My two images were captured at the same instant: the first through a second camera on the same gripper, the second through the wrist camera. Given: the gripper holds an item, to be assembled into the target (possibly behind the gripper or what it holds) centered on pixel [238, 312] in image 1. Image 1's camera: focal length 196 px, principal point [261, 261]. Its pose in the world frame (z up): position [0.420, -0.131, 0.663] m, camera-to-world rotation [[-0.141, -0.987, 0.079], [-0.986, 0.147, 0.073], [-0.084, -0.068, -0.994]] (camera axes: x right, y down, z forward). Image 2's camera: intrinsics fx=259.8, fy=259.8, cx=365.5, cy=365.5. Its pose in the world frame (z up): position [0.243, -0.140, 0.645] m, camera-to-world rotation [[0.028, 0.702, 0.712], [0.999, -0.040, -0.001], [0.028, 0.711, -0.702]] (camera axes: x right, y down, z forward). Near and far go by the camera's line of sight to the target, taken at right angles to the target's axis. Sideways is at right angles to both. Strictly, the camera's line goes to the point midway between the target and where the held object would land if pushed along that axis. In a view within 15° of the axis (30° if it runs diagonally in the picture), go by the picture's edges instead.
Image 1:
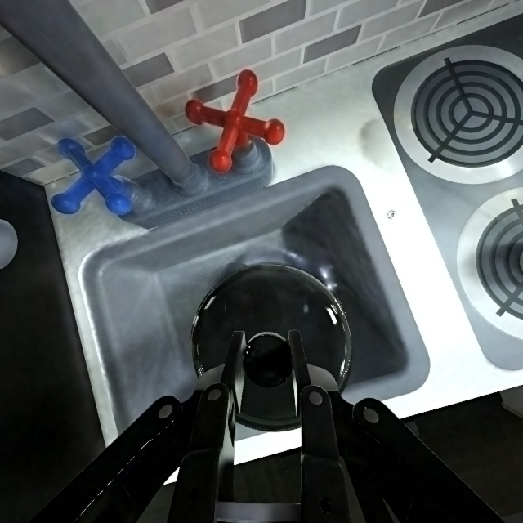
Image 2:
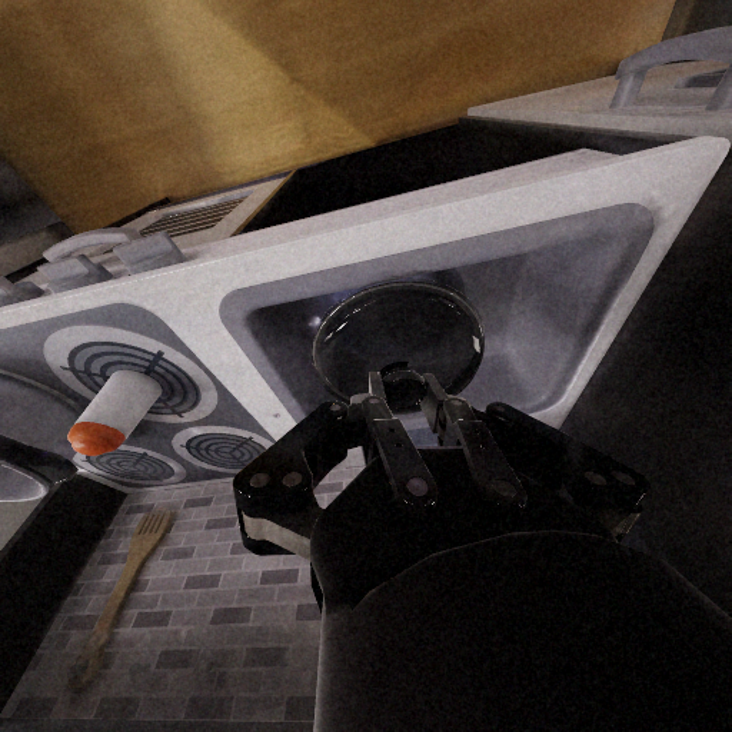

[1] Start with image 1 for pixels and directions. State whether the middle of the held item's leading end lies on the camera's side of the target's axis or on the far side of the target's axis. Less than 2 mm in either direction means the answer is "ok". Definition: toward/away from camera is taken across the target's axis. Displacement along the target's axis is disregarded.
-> far side

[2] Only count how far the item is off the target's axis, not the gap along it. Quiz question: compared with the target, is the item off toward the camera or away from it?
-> Away from it

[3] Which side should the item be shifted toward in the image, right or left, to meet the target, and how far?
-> Left, 32 mm

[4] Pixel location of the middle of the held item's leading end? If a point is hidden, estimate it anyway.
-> [270, 341]

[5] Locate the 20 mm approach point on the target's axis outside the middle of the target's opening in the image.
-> [232, 318]

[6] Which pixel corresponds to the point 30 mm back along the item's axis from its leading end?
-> [268, 357]

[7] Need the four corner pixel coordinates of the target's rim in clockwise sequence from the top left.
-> [91, 265], [337, 177], [412, 368], [137, 449]

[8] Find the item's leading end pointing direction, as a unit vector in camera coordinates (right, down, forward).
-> [0.09, 0.07, 0.99]

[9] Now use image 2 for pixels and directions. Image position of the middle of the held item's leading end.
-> [396, 355]

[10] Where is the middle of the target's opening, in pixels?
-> [423, 367]

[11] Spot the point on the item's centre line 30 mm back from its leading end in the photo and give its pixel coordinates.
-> [401, 388]

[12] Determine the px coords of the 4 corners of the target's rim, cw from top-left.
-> [238, 312], [630, 230], [546, 404], [320, 435]

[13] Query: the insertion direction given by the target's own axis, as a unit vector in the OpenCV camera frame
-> [-0.03, -0.71, 0.70]

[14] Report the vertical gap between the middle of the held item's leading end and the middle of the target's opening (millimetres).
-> 9 mm

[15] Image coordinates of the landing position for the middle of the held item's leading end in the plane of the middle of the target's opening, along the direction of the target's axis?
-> [395, 347]

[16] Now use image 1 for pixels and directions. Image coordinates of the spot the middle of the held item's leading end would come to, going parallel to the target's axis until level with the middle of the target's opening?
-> [270, 337]
